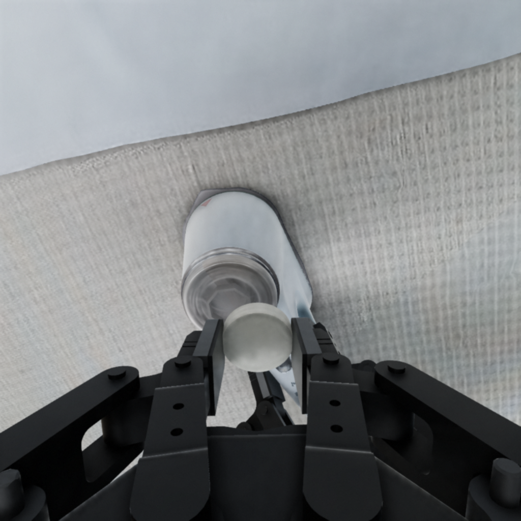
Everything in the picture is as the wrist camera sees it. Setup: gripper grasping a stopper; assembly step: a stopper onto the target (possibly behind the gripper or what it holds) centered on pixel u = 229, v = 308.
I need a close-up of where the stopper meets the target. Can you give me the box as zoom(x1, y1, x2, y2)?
zoom(200, 200, 360, 360)
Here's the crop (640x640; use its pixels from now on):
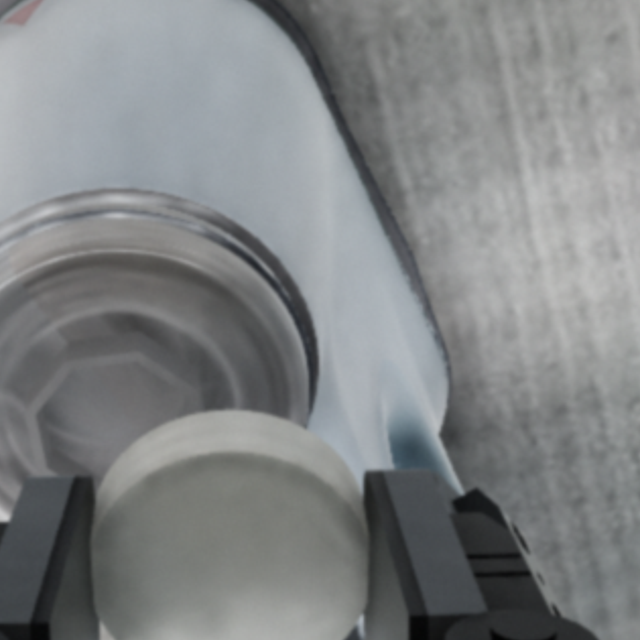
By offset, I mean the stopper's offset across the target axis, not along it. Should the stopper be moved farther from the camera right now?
Yes
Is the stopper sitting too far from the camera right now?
No
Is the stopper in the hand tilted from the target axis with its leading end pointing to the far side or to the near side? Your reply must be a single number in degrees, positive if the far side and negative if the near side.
+0.4
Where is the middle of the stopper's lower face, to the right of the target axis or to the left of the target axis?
Right
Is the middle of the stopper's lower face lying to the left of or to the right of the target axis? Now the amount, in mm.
14.0 mm right
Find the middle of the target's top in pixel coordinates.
(116, 432)
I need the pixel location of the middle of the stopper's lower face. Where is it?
(229, 530)
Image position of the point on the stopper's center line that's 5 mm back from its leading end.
(230, 557)
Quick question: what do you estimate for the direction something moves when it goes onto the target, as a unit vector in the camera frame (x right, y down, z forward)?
[-0.03, -0.41, 0.91]
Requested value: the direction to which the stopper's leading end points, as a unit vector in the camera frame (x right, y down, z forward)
[-0.02, -0.40, 0.92]
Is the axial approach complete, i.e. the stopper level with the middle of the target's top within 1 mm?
No
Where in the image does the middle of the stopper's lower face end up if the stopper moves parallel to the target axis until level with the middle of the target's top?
(224, 374)
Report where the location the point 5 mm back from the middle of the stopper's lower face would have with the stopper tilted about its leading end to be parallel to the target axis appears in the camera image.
(230, 557)
